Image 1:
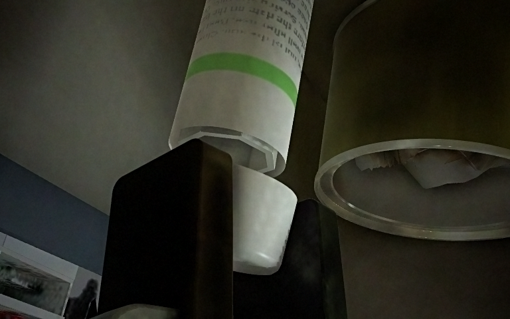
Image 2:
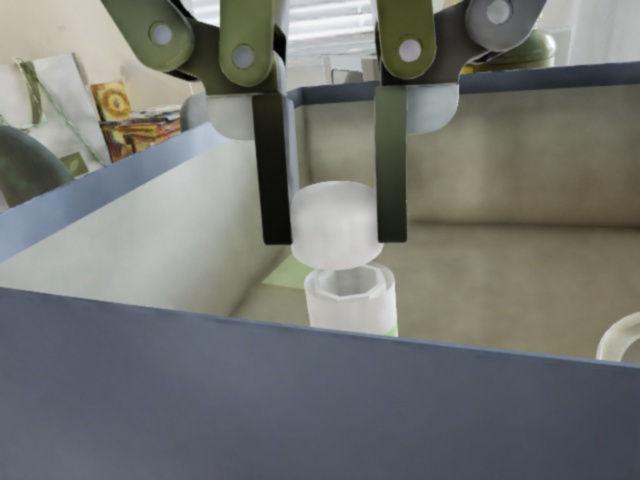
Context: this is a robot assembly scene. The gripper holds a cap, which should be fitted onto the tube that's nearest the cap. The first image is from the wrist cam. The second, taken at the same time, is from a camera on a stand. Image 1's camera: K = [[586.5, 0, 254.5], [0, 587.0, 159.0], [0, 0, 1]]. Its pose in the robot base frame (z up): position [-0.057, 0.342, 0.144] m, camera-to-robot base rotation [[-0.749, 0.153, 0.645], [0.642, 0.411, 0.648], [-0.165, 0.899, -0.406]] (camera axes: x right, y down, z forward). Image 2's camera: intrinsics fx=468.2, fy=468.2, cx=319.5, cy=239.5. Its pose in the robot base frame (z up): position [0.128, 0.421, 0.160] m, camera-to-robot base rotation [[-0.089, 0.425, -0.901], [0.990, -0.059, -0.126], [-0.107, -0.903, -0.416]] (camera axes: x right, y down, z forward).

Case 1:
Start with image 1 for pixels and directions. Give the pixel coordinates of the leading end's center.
(232, 182)
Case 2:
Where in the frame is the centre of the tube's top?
(226, 155)
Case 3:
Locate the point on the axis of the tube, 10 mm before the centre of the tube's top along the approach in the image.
(217, 203)
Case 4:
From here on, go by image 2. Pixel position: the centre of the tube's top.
(348, 279)
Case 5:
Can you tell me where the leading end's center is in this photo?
(337, 244)
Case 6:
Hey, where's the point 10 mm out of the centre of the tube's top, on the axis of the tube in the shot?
(345, 245)
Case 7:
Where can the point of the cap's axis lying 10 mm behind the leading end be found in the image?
(334, 212)
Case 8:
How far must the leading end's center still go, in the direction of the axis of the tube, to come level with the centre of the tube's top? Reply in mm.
7.6 mm
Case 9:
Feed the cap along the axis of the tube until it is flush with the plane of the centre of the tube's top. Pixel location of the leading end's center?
(339, 269)
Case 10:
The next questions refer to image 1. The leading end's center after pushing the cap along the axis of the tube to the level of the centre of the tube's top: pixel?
(240, 144)
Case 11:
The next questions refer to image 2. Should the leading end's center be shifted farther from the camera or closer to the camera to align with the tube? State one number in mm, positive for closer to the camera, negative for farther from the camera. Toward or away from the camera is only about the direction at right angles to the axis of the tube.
6.1
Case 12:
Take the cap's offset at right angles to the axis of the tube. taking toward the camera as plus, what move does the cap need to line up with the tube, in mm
+6.1 mm
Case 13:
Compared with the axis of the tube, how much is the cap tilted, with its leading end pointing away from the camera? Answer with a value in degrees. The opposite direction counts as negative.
8
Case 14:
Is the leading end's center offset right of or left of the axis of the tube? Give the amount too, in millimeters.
2.2 mm left
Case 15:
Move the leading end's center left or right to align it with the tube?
Right
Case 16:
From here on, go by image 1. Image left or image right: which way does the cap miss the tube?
Image right
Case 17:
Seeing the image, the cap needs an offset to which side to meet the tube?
The left
